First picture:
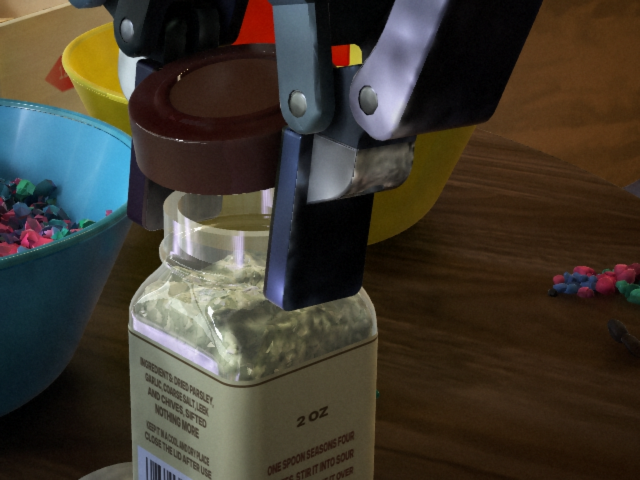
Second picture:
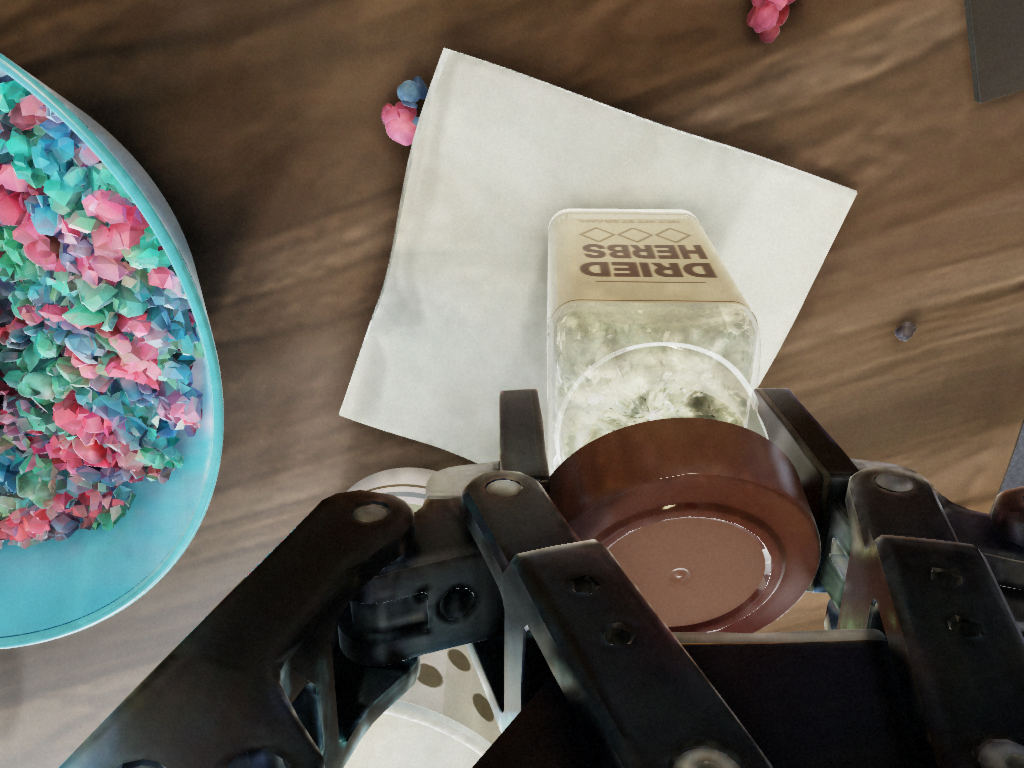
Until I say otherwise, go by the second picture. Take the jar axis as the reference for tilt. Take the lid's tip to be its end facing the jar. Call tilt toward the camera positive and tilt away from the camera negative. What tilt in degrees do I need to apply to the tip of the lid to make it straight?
-13°
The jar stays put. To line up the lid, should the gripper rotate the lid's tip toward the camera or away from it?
Rotate the tip 13° away from the camera.
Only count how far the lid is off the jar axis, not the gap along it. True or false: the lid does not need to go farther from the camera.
True
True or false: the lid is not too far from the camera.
False
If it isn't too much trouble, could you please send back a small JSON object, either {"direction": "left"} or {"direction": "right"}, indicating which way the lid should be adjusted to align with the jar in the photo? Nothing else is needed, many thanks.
{"direction": "right"}
